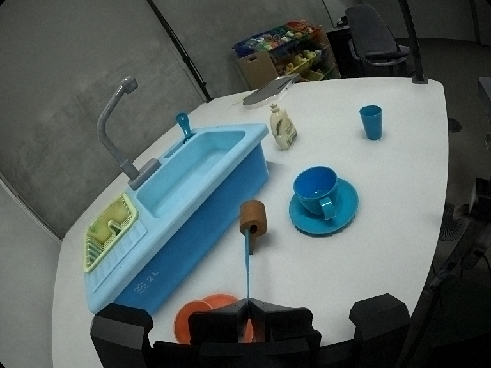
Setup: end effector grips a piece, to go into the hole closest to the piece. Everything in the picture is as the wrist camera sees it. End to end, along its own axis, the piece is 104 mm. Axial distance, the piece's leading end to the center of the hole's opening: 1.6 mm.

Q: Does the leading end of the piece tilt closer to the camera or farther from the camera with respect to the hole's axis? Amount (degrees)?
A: 0°

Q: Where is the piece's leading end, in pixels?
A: (246, 229)

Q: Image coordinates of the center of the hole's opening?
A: (253, 229)

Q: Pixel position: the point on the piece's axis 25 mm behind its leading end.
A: (247, 247)

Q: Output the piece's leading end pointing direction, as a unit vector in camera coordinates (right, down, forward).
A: [-0.01, -0.63, 0.78]

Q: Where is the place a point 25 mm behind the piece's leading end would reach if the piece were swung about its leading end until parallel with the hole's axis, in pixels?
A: (247, 247)

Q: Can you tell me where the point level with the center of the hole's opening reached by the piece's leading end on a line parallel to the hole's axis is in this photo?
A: (246, 228)
